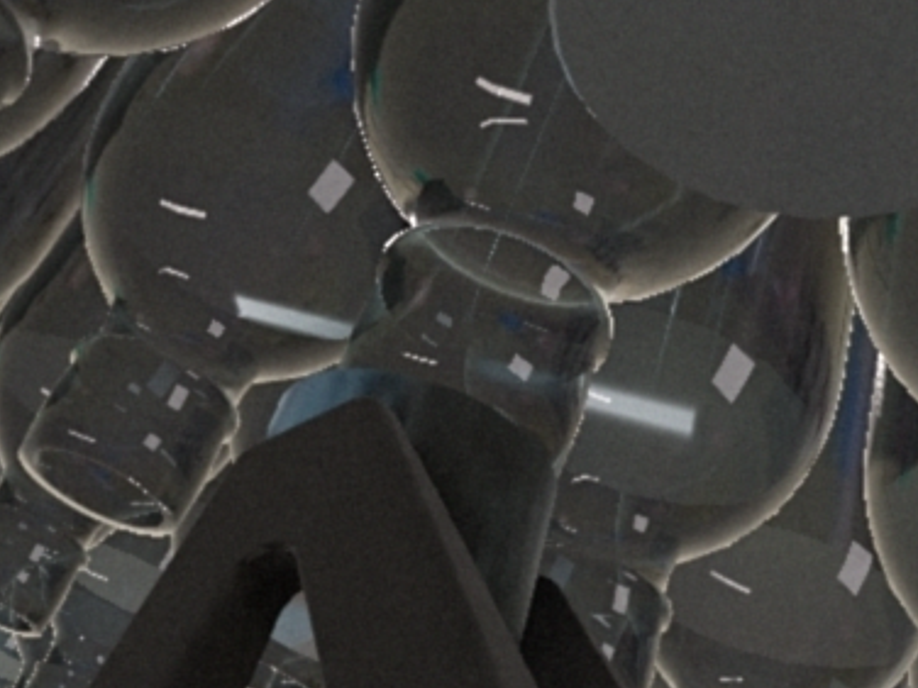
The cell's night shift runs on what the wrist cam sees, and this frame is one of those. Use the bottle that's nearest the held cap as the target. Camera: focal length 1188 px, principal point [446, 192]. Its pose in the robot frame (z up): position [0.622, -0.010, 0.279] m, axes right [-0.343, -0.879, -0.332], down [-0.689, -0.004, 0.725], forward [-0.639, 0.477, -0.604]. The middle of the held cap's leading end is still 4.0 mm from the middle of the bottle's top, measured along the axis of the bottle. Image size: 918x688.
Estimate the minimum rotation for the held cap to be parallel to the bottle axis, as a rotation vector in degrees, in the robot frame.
[-4, -1, 0]
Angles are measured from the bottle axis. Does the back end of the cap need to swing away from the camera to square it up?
Yes
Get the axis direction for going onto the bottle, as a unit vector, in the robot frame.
[0.00, 0.00, -1.00]
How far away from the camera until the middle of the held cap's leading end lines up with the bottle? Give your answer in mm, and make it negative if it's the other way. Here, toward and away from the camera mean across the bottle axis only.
+2.4
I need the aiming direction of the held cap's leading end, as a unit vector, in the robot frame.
[-0.01, 0.07, -1.00]
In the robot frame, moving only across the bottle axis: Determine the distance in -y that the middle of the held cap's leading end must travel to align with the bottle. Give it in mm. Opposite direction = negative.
+0.2
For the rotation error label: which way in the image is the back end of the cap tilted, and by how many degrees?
Right, 3°
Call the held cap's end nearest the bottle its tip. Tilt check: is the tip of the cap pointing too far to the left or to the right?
left
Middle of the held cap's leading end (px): [415, 455]
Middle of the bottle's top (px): [441, 437]
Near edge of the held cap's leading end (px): [442, 384]
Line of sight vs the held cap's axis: 62°
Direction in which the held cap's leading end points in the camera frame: [0.27, -0.72, 0.64]
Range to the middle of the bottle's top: 12.1 cm
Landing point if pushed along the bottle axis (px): [429, 421]
